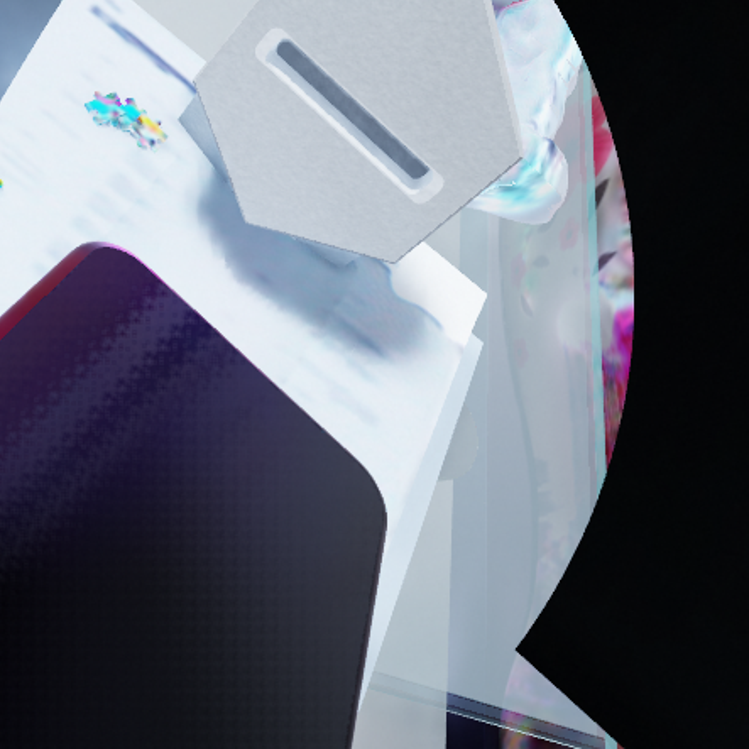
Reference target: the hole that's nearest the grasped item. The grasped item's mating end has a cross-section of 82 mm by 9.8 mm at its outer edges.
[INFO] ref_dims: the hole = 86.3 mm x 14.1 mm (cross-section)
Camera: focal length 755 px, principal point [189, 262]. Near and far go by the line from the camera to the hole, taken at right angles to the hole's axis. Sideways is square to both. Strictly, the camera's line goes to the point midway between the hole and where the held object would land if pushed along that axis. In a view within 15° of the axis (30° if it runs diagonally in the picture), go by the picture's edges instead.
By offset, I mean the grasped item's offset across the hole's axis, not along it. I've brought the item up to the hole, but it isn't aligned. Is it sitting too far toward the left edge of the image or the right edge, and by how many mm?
The right edge, 5.6 mm

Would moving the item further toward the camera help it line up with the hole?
No
